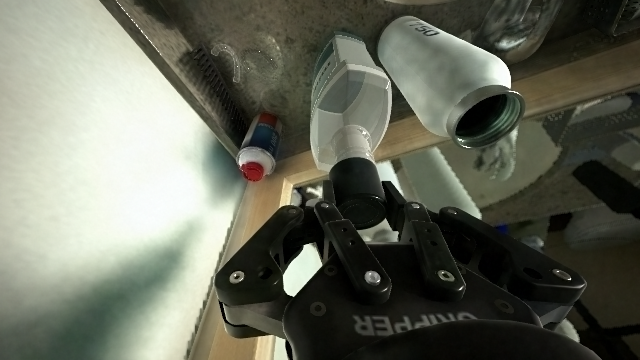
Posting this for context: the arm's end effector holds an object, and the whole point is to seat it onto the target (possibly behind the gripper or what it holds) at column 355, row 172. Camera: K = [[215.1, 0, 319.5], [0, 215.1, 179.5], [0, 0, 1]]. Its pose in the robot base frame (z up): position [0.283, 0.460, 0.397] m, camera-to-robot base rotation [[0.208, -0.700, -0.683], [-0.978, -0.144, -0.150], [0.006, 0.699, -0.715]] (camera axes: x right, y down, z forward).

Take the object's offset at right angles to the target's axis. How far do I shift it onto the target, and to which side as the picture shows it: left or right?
2.9 mm to the right
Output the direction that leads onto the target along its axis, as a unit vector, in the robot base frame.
[0.00, 0.00, -1.00]
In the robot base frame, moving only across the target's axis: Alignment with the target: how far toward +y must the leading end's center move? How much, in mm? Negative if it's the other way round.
-3.5
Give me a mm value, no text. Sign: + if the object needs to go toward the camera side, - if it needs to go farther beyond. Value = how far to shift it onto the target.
-2.1
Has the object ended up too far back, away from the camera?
No
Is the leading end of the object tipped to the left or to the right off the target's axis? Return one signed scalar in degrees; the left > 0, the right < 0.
0
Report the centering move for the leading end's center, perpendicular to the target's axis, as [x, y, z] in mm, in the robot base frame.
[-0.6, -3.5, 0.0]
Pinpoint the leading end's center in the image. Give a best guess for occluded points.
(352, 176)
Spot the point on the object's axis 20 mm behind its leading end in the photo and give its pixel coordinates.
(355, 193)
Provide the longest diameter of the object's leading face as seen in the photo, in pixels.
50 px
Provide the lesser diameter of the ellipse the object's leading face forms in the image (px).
35 px
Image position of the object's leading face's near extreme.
(349, 157)
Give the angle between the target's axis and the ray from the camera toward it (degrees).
43°
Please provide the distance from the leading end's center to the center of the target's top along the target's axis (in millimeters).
6.3 mm
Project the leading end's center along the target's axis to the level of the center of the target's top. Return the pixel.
(351, 171)
